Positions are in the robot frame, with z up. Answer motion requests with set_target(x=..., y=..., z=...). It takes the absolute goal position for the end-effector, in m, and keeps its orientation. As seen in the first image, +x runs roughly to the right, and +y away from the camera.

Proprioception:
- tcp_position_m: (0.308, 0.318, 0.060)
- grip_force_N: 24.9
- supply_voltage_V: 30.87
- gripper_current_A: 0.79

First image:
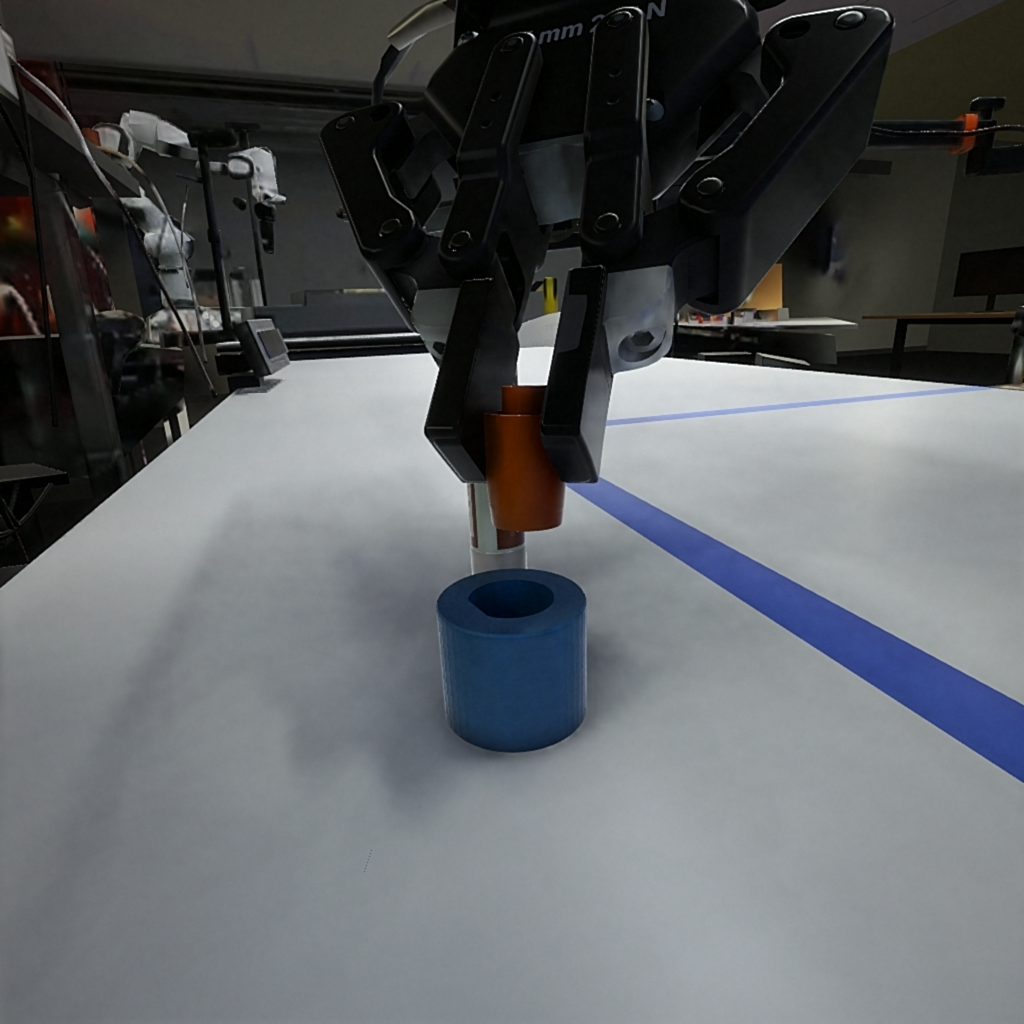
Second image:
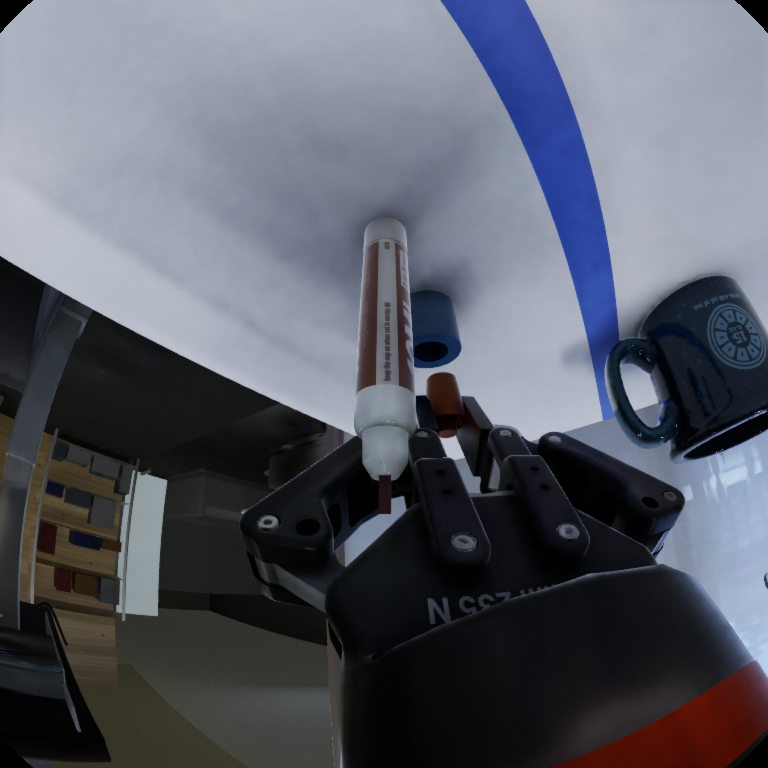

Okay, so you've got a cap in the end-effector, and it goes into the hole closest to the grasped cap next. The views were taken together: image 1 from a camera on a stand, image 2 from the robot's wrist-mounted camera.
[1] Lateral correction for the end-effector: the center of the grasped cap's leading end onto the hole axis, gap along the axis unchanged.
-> set_target(x=0.304, y=0.319, z=0.060)
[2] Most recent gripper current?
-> 0.79 A
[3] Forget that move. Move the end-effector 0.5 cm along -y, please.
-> set_target(x=0.308, y=0.313, z=0.060)
